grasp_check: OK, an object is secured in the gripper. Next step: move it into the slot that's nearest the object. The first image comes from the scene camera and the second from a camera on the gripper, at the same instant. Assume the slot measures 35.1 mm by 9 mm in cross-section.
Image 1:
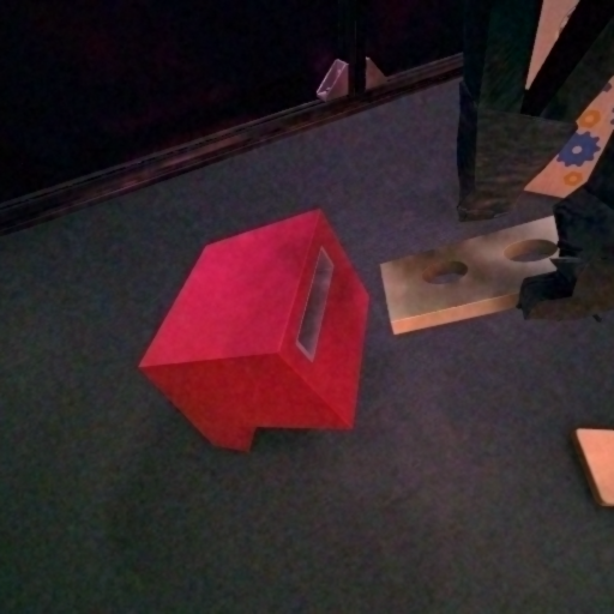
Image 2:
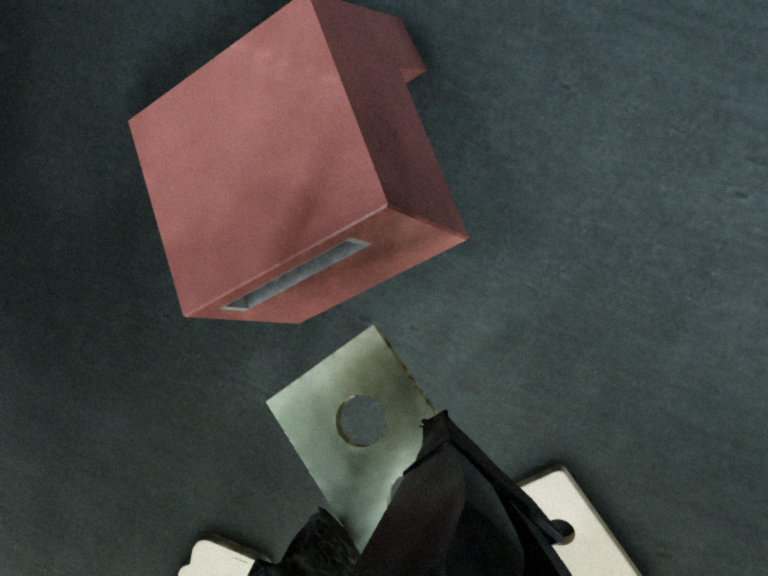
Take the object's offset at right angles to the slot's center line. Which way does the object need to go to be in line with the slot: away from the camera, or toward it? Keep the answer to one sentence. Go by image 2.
It needs to go toward the camera.

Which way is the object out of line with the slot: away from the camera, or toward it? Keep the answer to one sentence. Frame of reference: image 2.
It is out of line away from the camera.

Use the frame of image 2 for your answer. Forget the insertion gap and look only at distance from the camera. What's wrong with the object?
Too far from the camera.

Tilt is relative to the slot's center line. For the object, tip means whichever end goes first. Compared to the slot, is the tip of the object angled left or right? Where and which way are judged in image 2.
Left.

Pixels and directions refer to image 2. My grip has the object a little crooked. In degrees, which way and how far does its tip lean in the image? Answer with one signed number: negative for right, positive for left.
14°
